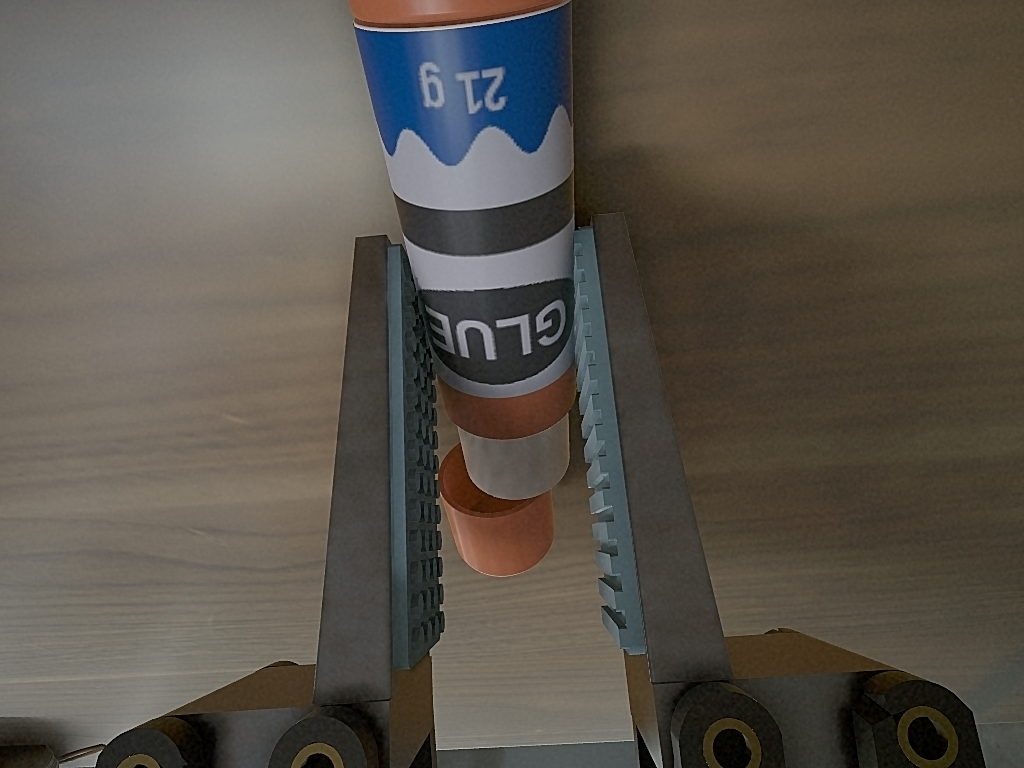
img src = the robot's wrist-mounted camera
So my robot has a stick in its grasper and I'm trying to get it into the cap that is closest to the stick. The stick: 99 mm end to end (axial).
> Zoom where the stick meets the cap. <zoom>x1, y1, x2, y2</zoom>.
<zoom>110, 0, 720, 610</zoom>
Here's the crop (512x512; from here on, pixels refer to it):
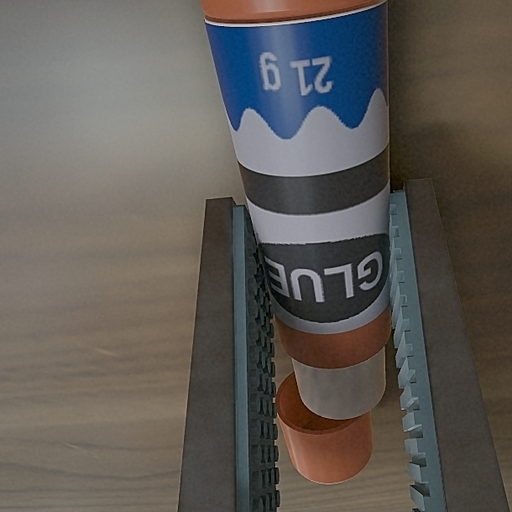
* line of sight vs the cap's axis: 41°
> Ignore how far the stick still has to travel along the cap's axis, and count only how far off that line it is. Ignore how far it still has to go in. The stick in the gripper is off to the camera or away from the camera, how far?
To the camera, 2.5 mm.
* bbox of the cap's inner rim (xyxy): [280, 364, 363, 429]
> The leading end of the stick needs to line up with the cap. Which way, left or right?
left
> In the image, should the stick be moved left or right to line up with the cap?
Left
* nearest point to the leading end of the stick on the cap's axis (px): (319, 380)
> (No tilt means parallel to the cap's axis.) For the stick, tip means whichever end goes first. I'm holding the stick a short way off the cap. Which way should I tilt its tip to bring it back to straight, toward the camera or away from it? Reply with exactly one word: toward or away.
toward
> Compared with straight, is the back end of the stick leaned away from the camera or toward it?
Toward the camera
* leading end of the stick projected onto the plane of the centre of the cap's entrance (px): (344, 398)
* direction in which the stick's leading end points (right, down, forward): [0.09, 0.74, 0.66]
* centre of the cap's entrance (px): (321, 395)
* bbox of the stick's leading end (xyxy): [299, 352, 385, 419]
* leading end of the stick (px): (342, 383)
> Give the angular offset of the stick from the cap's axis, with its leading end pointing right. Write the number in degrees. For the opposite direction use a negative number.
-1
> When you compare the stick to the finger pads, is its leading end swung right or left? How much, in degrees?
0°
